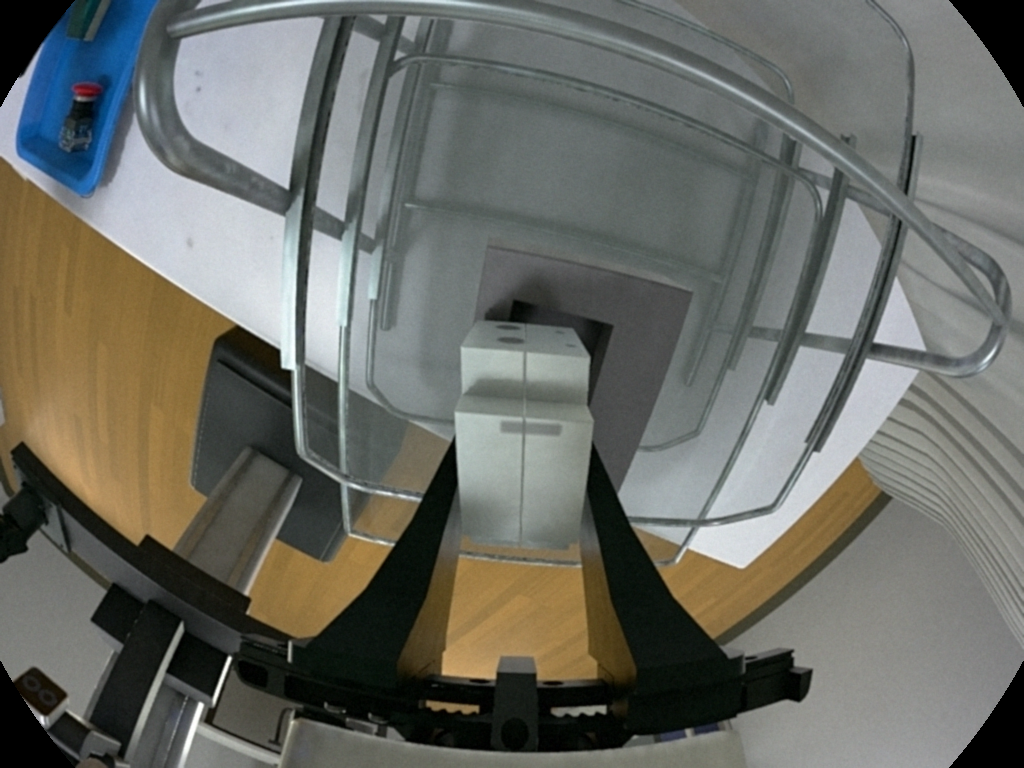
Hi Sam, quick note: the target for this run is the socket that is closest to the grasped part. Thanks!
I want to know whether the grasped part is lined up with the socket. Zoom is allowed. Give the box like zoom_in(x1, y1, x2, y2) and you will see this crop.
zoom_in(350, 250, 700, 600)
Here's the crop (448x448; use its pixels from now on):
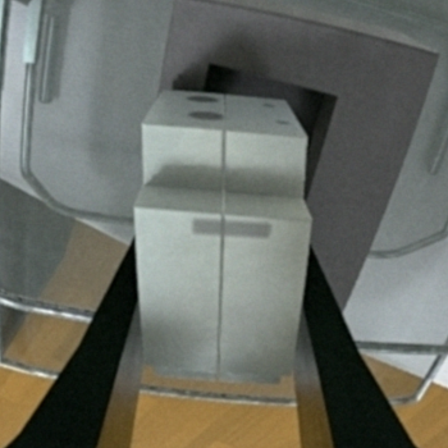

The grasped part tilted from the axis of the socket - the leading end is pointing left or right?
right

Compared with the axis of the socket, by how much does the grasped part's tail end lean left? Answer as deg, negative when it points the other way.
3.8

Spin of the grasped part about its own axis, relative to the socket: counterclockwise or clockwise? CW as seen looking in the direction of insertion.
counterclockwise

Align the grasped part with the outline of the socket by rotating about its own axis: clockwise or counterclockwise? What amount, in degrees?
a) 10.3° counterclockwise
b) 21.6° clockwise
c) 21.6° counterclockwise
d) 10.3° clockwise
d

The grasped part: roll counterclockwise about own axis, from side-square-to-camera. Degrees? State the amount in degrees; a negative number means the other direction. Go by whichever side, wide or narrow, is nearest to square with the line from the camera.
-0.7

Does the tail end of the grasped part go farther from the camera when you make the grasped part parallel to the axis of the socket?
yes

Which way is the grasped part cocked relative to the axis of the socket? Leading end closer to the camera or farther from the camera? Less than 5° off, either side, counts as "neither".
neither
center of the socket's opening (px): (246, 195)
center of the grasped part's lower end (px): (221, 207)
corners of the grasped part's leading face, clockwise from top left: (163, 90), (285, 93), (269, 303), (168, 300)
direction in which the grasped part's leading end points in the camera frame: [0.03, -0.40, 0.92]
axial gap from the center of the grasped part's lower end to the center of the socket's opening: 7 mm
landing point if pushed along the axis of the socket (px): (220, 196)
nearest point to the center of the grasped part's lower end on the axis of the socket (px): (248, 206)
